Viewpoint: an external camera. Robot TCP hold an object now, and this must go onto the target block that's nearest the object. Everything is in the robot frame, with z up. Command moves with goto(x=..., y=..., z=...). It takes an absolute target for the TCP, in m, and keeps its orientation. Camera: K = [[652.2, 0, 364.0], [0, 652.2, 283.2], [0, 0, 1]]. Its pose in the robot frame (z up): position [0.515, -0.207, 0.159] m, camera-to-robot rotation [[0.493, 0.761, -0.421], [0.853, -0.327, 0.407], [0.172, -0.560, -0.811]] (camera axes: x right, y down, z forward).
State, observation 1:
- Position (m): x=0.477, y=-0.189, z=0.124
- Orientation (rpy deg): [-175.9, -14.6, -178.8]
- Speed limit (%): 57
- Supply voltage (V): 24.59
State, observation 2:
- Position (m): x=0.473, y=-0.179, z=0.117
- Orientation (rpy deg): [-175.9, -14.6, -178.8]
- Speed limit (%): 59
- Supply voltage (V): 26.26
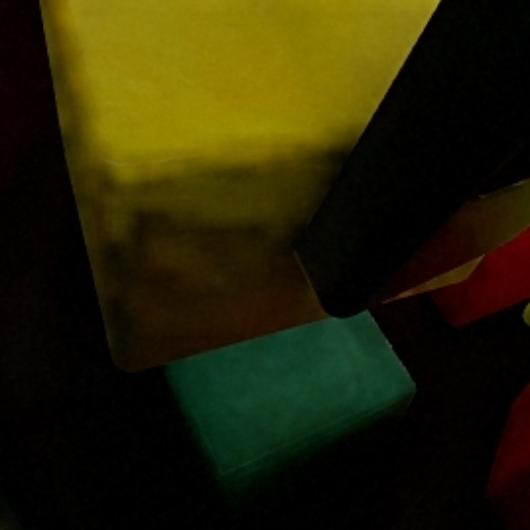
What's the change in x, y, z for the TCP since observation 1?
x=-0.004, y=0.010, z=-0.007
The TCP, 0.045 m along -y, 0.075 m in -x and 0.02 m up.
goto(x=0.398, y=-0.224, z=0.137)
